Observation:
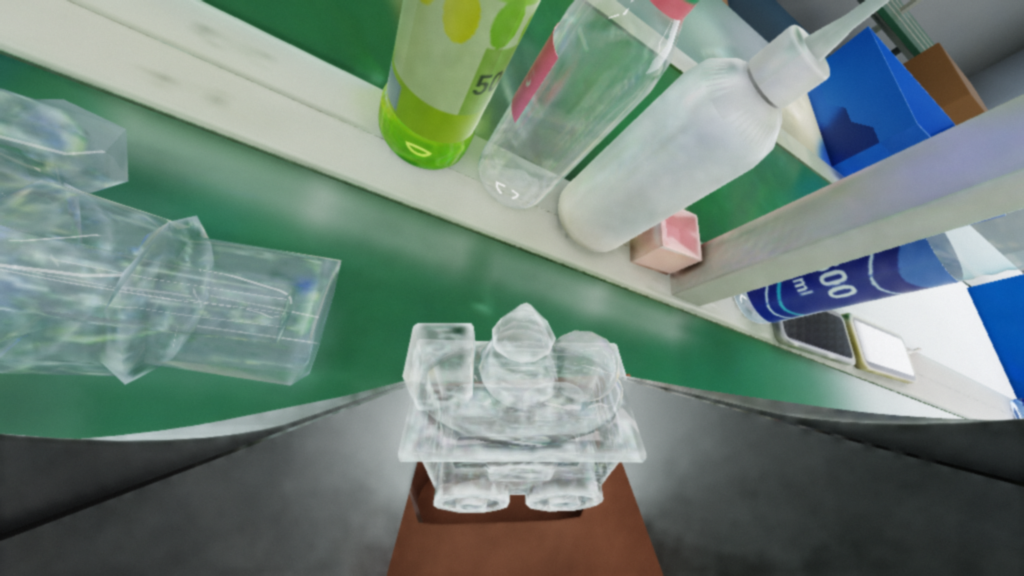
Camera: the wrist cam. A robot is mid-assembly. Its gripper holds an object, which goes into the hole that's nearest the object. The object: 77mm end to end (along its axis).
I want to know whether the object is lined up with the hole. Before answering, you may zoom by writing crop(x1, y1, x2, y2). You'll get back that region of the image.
crop(340, 166, 750, 576)
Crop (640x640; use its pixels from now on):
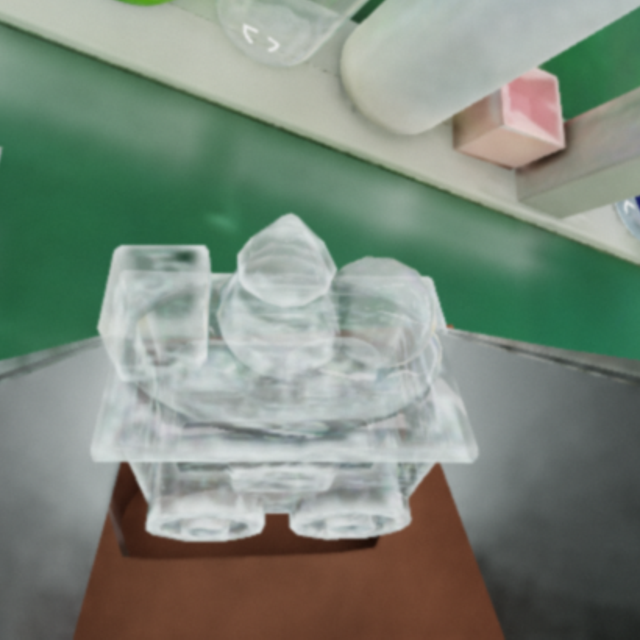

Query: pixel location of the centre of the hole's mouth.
(250, 466)

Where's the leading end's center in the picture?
(274, 454)

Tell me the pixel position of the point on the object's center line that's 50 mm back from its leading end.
(275, 339)

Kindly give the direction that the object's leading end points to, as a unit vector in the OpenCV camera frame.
[0.01, 0.70, 0.71]

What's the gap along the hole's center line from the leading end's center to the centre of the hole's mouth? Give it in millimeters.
3.8 mm

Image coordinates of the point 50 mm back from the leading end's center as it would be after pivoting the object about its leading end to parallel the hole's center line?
(259, 293)

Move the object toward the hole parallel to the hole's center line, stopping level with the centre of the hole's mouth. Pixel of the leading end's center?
(275, 463)

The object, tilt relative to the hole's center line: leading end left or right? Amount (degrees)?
Left, 2°

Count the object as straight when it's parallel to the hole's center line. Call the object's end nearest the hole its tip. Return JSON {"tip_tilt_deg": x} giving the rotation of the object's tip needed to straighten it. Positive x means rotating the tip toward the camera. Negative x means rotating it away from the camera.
{"tip_tilt_deg": 10}

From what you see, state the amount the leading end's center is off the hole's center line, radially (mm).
5.7 mm
